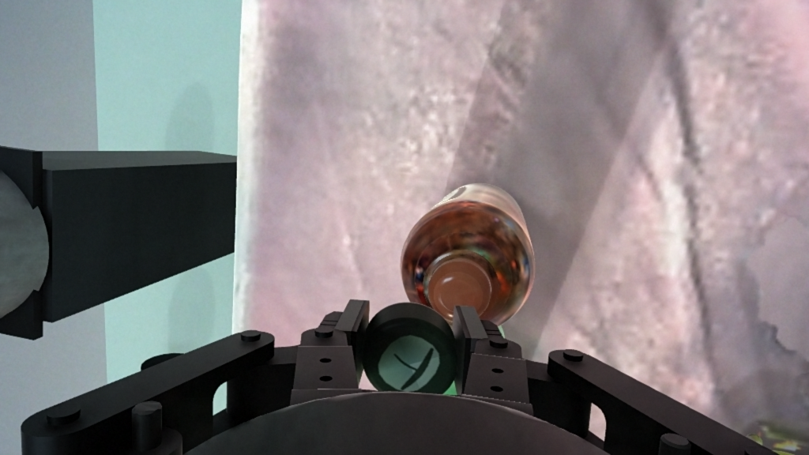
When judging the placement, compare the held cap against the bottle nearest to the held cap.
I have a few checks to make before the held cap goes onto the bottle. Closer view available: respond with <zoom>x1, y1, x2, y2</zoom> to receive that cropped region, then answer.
<zoom>320, 230, 540, 450</zoom>
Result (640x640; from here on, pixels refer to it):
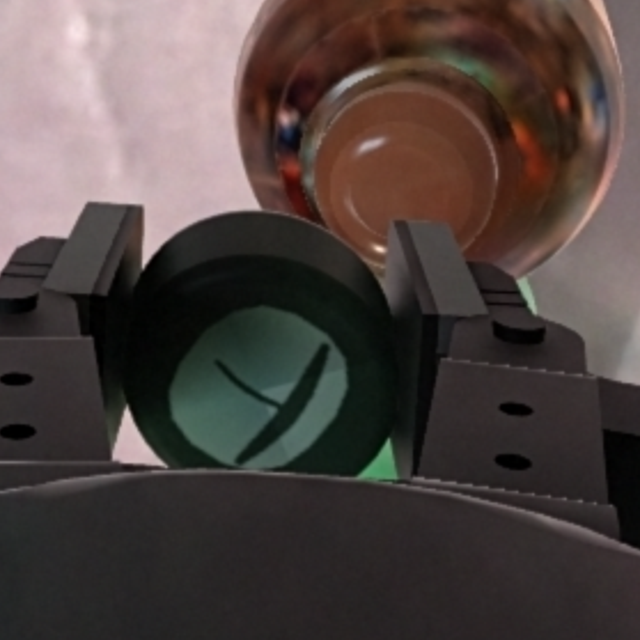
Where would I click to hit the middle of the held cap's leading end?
[260, 322]
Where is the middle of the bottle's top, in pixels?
[400, 192]
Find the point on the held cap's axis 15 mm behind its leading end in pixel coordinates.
[257, 386]
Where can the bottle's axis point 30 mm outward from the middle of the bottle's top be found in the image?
[381, 262]
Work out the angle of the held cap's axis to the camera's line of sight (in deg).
27°
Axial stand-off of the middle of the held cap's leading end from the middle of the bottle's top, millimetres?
36.4 mm
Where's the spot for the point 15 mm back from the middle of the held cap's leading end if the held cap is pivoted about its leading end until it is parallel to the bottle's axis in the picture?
[237, 372]
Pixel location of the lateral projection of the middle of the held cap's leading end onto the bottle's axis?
[376, 280]
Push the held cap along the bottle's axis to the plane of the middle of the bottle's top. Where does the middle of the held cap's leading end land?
[303, 229]
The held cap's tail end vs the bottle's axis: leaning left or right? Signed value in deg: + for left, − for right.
-10
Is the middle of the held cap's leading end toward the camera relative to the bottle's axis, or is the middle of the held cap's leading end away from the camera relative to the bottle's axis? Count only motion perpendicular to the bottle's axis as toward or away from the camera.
away
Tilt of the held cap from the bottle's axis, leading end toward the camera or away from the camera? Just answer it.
toward
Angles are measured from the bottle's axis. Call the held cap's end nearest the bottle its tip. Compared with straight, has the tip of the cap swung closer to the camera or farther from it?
closer
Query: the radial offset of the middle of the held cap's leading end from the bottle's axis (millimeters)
14.9 mm
